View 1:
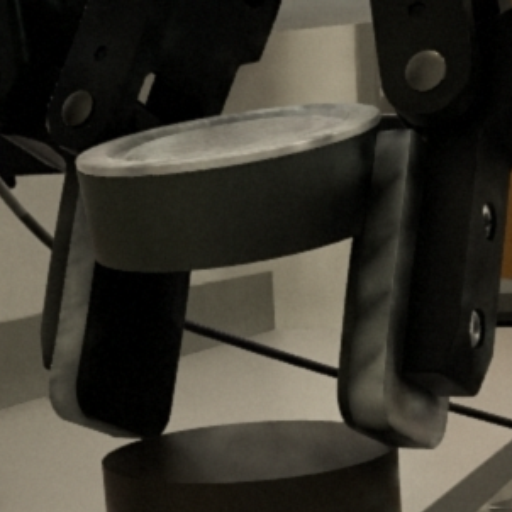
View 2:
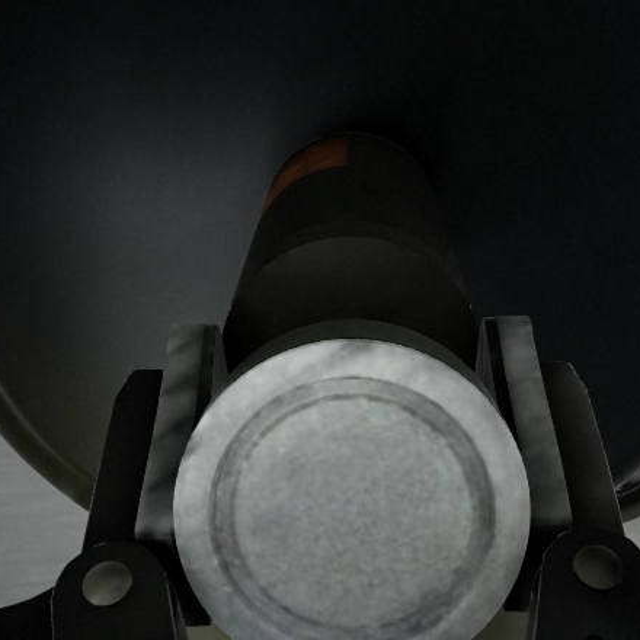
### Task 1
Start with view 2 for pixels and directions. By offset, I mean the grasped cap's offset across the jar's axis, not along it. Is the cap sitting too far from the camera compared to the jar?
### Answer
Yes
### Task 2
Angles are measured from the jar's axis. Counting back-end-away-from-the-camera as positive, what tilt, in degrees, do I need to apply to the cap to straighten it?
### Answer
12 degrees
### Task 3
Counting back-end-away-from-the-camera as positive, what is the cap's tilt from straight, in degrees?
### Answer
-12 degrees
